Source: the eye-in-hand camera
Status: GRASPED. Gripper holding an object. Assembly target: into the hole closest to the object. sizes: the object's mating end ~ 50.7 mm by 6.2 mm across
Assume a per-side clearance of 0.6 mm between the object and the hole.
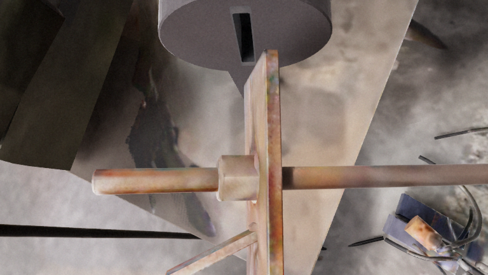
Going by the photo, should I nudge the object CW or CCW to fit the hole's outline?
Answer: Nudge it 13° CCW.
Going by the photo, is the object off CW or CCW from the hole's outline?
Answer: It's off 13° CW.
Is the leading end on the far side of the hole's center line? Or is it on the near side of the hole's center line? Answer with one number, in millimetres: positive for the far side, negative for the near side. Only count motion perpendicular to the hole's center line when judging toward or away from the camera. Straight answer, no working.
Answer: -6.1
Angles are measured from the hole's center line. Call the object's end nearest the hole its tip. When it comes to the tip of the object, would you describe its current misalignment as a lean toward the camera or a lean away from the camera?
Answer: Toward
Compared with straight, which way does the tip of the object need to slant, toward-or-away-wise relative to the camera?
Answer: Away from the camera
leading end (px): (258, 69)
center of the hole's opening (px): (245, 41)
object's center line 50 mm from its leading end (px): (261, 178)
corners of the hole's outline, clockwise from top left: (232, 13), (249, 12), (254, 61), (241, 62)
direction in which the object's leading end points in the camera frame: [-0.02, -0.99, 0.15]
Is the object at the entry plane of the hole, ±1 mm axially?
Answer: no
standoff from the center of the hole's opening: 17.1 mm
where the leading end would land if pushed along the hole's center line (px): (257, 34)
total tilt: 2°
